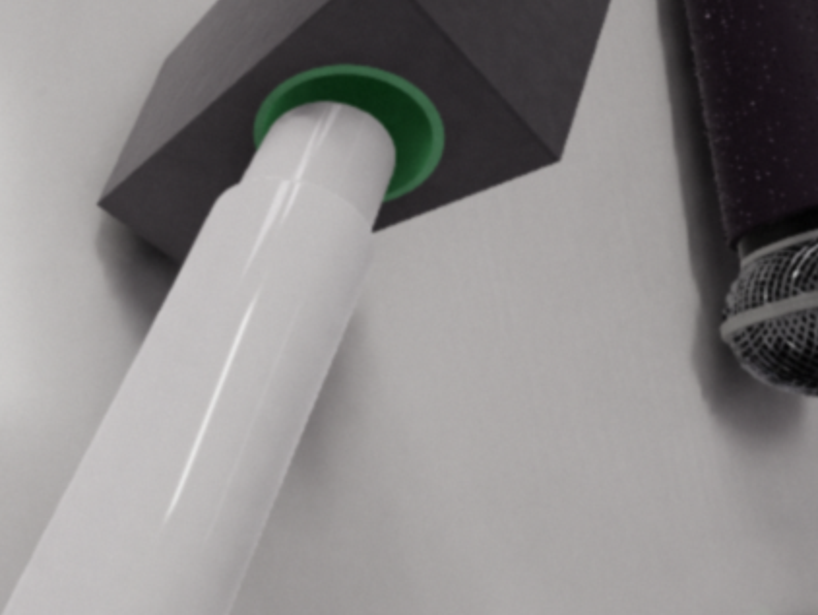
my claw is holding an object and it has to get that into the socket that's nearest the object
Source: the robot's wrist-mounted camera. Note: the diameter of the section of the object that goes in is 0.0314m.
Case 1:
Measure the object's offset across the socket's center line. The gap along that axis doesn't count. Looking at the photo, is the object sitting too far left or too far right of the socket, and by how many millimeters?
Too far left, 1.7 mm
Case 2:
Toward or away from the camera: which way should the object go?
Away from the camera
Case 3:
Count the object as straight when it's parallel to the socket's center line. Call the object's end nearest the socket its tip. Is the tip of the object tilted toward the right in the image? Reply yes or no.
yes
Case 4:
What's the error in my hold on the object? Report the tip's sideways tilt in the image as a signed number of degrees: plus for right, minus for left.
3°
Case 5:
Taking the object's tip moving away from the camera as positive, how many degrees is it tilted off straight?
2°
